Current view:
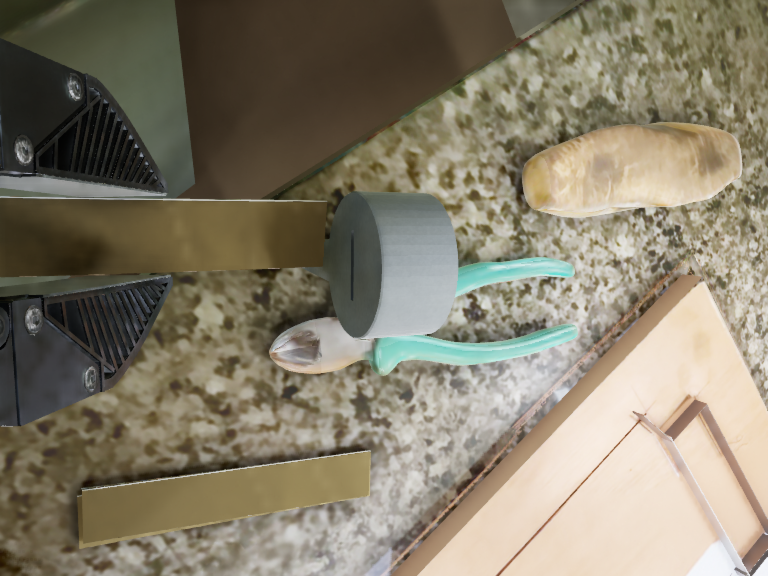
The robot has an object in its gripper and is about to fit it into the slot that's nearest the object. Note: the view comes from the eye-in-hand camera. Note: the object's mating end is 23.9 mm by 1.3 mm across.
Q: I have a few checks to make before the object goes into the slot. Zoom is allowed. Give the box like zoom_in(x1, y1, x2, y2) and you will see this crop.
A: zoom_in(0, 40, 410, 450)
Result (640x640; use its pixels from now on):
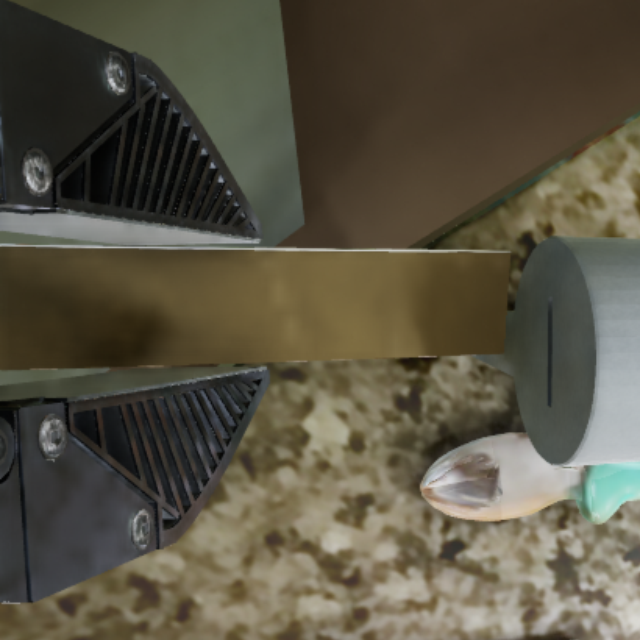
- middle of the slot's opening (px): (549, 352)
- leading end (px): (506, 302)
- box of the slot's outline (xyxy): [547, 297, 552, 407]
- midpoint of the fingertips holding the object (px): (197, 305)
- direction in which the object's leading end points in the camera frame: [0.91, -0.04, 0.42]
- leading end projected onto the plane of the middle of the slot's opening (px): (546, 302)
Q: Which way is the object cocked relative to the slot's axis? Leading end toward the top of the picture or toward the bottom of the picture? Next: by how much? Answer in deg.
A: up, 0.4°
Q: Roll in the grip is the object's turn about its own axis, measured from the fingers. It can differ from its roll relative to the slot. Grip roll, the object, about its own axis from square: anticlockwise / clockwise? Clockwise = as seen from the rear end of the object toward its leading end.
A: clockwise
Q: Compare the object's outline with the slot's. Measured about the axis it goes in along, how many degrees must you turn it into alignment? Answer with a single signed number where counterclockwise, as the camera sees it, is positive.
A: +11.6 degrees
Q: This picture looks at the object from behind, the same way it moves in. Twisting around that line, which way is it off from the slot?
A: Clockwise.
